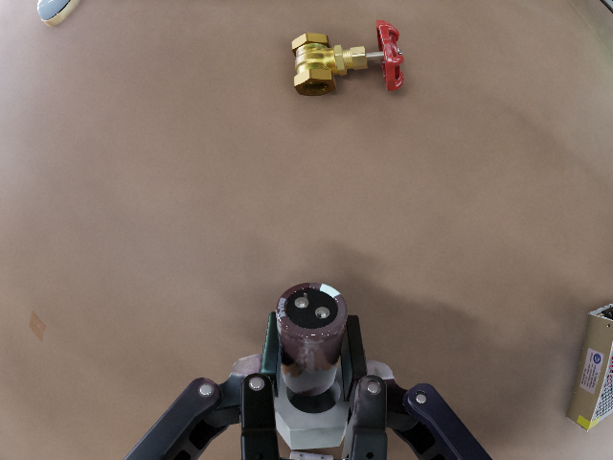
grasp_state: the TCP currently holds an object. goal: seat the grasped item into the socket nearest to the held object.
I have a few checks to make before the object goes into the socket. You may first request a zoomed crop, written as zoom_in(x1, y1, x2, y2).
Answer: zoom_in(220, 210, 450, 440)
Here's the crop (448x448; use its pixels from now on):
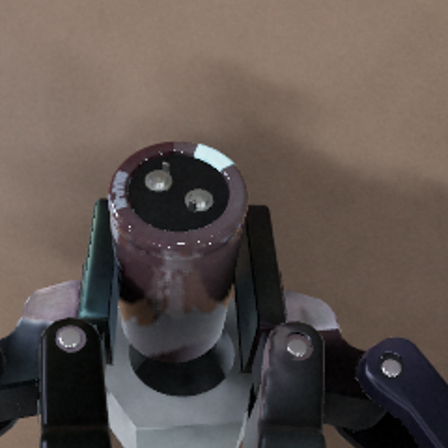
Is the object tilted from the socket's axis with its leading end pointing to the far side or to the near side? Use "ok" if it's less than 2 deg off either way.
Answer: far side
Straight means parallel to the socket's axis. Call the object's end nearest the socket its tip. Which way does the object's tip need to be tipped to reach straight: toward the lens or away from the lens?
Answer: Toward the lens, by 8°.
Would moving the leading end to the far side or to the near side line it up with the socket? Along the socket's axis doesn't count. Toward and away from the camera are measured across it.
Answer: near side
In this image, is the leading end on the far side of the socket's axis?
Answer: yes
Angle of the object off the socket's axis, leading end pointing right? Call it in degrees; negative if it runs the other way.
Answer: -1
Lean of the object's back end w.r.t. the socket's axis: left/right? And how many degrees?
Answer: right, 1 deg
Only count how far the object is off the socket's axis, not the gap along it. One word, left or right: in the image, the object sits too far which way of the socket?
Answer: left
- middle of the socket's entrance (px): [181, 351]
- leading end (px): [172, 318]
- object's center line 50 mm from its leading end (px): [177, 218]
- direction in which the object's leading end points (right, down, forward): [-0.01, 0.81, 0.59]
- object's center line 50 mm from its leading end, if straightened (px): [176, 194]
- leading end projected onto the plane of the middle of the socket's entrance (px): [172, 336]
